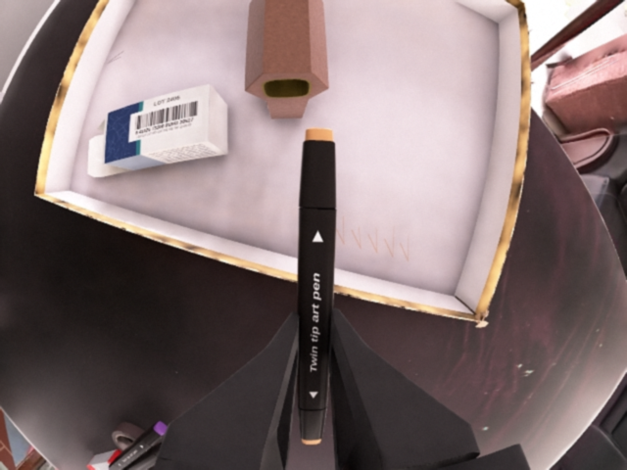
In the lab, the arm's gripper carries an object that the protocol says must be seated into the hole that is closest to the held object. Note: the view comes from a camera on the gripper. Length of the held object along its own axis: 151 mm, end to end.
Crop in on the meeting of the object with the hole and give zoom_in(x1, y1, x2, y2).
zoom_in(190, 0, 450, 260)
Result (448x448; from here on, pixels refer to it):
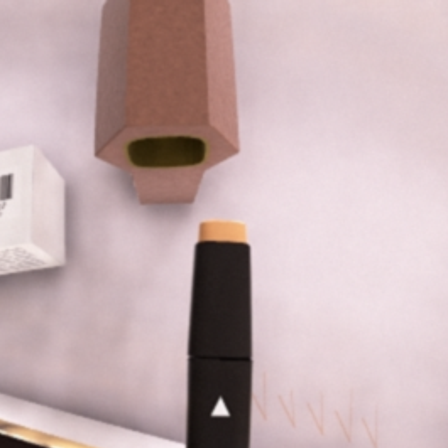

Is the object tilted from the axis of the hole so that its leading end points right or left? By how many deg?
3° right

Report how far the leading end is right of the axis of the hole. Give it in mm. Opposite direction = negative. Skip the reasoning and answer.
13

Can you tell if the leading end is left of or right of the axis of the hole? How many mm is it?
13 mm right

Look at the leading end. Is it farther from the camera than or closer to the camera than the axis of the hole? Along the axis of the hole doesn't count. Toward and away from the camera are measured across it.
closer

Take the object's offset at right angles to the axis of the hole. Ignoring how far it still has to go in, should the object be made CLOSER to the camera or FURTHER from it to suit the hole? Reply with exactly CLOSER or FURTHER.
FURTHER

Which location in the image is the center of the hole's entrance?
x=166, y=153

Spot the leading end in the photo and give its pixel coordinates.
x=222, y=225

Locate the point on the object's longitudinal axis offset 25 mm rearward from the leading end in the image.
x=219, y=335

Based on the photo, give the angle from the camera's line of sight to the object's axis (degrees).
75

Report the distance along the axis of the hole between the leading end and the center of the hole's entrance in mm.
25 mm

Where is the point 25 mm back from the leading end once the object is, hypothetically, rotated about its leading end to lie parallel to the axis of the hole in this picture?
x=226, y=335
